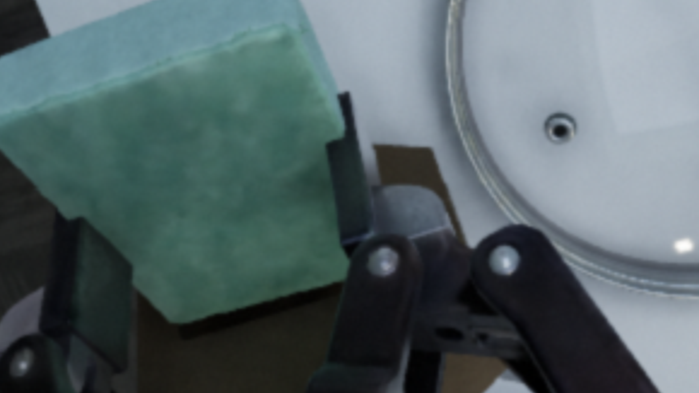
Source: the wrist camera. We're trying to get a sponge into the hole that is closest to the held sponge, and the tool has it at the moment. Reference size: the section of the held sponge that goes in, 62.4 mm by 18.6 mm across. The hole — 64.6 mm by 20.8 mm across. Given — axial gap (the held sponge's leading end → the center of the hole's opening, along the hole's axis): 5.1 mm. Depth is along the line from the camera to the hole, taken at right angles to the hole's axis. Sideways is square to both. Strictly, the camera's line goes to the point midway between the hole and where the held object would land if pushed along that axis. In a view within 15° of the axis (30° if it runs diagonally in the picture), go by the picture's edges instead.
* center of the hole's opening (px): (290, 275)
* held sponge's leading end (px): (285, 270)
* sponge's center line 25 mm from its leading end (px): (248, 216)
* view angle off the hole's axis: 38°
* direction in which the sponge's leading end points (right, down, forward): [0.32, 0.59, 0.74]
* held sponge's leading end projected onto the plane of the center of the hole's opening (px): (292, 280)
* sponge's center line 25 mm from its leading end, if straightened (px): (246, 215)
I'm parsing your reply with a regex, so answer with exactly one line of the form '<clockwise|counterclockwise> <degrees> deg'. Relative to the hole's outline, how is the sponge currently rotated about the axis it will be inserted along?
clockwise 2 deg
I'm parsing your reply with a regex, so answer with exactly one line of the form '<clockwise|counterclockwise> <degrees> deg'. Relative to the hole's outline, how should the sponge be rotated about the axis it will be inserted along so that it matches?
counterclockwise 2 deg
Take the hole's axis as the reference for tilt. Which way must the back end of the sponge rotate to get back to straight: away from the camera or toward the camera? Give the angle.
Away from the camera, 2°
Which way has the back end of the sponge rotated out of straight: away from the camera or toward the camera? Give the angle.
Toward the camera, 2°
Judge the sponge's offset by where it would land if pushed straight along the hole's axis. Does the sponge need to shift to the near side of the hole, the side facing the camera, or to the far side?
far
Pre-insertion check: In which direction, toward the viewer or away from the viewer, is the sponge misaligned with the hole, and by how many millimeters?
Toward the viewer, 2 mm
